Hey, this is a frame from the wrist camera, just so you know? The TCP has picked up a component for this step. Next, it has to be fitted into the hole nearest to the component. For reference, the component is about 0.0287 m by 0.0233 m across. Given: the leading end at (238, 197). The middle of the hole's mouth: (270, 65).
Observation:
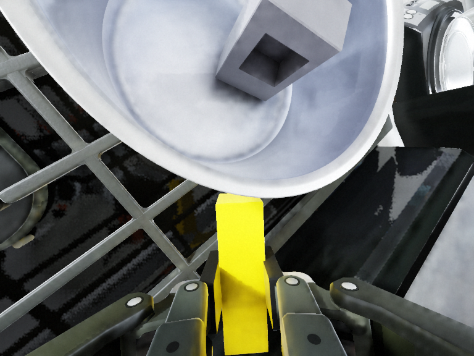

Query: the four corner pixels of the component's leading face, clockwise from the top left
(219, 193), (255, 191), (263, 201), (215, 204)
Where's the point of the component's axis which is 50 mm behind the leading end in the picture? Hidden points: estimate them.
(242, 280)
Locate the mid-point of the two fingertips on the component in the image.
(242, 266)
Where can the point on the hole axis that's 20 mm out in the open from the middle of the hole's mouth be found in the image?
(262, 98)
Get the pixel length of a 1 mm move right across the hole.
1.7
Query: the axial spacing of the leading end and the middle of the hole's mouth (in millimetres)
77.7 mm
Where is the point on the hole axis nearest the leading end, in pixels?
(238, 197)
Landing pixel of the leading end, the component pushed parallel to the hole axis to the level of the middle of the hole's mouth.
(269, 68)
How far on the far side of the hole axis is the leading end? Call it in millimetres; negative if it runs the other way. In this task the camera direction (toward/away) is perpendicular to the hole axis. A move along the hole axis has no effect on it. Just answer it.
2.9
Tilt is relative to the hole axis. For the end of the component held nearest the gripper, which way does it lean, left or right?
right
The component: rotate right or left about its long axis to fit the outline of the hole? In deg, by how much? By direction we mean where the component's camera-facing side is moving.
Right, 20 deg
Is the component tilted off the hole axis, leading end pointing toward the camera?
Yes
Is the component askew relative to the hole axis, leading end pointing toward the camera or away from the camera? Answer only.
Toward
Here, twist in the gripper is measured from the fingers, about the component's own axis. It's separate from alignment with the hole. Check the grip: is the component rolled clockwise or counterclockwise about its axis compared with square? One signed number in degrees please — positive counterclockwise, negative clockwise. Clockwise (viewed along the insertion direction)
-2
